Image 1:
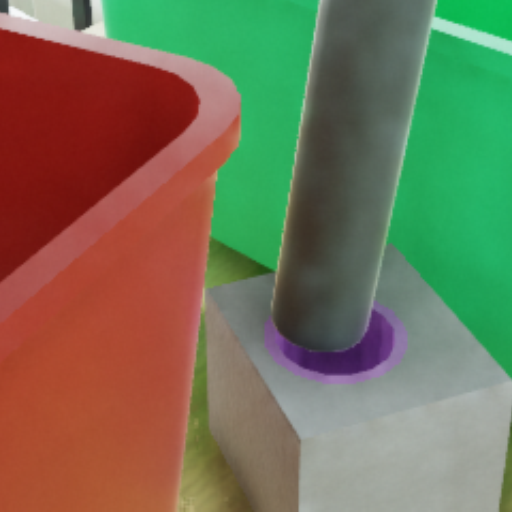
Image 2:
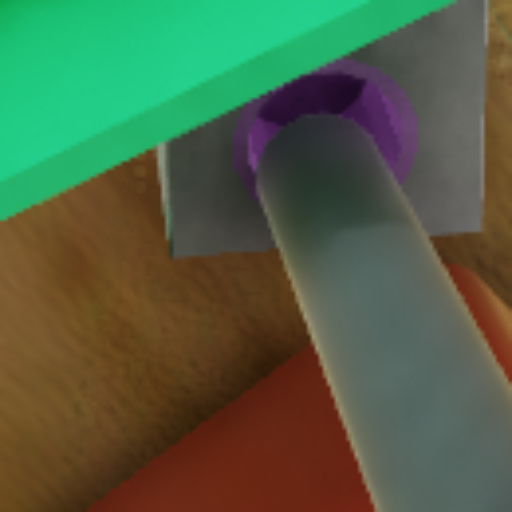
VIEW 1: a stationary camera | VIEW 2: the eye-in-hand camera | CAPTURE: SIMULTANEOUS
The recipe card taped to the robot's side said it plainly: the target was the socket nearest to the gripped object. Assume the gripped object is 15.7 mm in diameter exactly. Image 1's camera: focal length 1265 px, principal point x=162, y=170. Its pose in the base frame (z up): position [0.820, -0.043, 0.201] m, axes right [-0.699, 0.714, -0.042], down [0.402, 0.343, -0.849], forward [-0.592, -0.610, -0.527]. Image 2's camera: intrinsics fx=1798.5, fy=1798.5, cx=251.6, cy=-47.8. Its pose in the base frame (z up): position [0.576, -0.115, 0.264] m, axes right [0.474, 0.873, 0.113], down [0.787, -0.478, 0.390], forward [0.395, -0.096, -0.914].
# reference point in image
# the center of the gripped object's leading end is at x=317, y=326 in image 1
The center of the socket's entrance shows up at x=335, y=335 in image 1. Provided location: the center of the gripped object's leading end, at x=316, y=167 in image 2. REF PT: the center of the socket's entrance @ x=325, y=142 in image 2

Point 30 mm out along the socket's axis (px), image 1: x=341, y=181
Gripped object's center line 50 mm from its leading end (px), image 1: x=367, y=53
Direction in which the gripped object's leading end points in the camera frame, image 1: [-0.08, 0.85, 0.52]
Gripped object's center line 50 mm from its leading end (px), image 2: x=408, y=365
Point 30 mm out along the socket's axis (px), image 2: x=366, y=274
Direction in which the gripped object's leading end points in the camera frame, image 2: [-0.15, -0.28, 0.95]
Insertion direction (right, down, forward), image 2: [-0.11, -0.39, 0.91]
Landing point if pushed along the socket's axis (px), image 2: x=314, y=161
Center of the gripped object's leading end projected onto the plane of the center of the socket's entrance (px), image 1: x=317, y=334
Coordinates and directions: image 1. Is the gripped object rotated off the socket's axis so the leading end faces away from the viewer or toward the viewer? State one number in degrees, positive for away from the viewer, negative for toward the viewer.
-1
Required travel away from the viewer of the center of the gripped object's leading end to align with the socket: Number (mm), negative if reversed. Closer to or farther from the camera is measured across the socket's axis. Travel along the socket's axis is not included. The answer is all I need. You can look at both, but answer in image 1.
-0.2
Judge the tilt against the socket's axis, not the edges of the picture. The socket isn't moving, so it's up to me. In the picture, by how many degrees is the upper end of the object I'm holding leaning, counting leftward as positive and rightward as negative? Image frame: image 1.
-7°
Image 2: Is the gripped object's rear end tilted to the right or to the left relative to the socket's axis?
Right
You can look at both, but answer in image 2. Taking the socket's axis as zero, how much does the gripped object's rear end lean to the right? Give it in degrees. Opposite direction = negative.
4
